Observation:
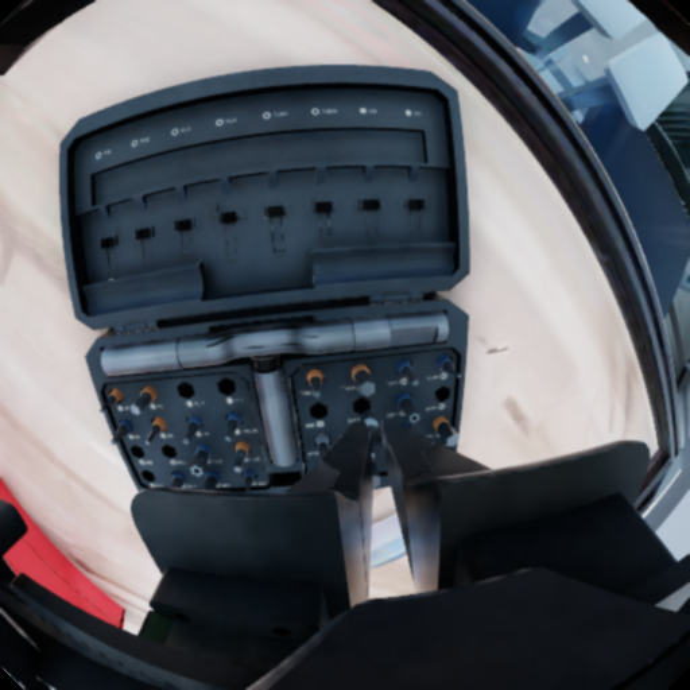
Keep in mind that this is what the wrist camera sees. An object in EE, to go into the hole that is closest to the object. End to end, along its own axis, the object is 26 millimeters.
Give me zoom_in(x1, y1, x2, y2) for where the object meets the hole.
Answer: zoom_in(280, 350, 440, 510)
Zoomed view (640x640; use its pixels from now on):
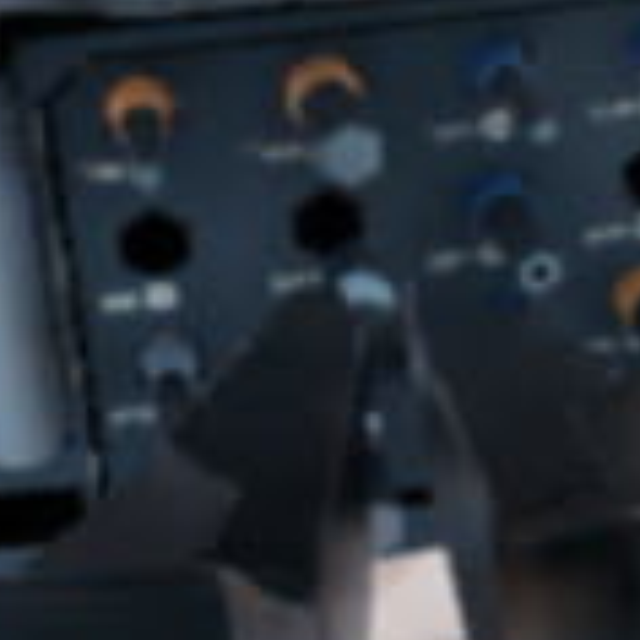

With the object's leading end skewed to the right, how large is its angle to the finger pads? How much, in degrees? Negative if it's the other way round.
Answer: -1.2

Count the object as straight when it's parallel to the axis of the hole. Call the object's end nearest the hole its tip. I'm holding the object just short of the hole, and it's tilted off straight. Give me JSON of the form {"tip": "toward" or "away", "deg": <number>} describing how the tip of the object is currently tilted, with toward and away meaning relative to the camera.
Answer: {"tip": "away", "deg": 15.8}

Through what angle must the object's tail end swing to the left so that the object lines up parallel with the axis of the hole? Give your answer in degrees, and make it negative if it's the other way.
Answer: -1.4

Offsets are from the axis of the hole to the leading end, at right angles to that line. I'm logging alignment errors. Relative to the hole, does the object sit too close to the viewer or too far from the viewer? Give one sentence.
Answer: It sits too close to the viewer.

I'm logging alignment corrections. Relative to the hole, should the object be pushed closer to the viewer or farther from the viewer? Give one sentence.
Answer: It should be pushed farther from the viewer.
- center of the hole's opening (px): (329, 224)
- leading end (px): (351, 274)
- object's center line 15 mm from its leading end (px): (366, 328)
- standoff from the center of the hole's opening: 15.2 mm
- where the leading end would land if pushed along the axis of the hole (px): (322, 197)
